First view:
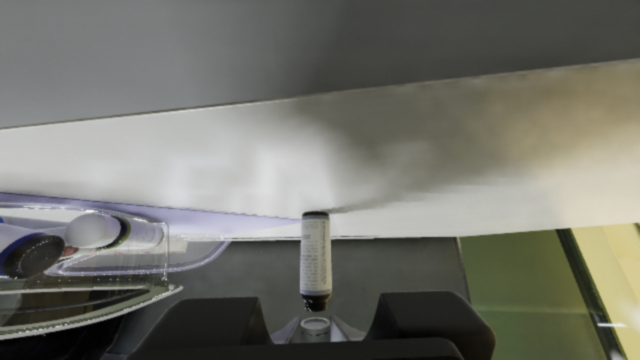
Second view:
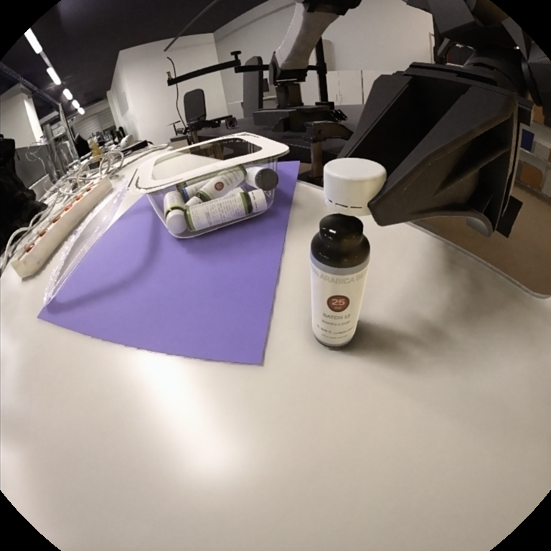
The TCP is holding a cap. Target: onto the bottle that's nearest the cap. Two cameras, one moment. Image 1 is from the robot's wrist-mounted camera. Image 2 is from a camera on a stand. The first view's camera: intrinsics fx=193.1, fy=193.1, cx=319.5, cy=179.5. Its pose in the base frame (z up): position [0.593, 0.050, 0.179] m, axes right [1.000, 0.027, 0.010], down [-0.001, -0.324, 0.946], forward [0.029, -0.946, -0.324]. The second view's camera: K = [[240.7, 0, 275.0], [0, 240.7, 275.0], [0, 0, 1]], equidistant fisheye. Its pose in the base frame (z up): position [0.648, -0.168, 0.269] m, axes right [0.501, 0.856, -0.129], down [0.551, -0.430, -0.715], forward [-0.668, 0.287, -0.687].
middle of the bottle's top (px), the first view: [316, 308]
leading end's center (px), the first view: [315, 322]
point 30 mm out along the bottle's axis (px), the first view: [316, 358]
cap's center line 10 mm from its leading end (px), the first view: [315, 340]
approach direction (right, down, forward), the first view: [-0.01, -0.95, 0.32]
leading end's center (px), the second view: [353, 201]
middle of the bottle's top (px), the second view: [341, 224]
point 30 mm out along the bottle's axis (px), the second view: [342, 141]
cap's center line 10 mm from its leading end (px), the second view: [354, 175]
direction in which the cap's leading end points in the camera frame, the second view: [0.14, 0.71, 0.69]
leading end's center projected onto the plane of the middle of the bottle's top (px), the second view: [353, 218]
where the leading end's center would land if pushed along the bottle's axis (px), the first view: [315, 310]
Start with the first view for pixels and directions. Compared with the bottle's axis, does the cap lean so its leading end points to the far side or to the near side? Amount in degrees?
near side, 0.7°
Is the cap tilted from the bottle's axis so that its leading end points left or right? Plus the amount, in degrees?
left, 0.3°
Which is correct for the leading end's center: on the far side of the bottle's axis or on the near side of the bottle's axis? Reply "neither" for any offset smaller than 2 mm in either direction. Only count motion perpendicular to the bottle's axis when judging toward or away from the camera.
near side
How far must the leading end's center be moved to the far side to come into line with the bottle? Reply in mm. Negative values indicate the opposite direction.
6.3
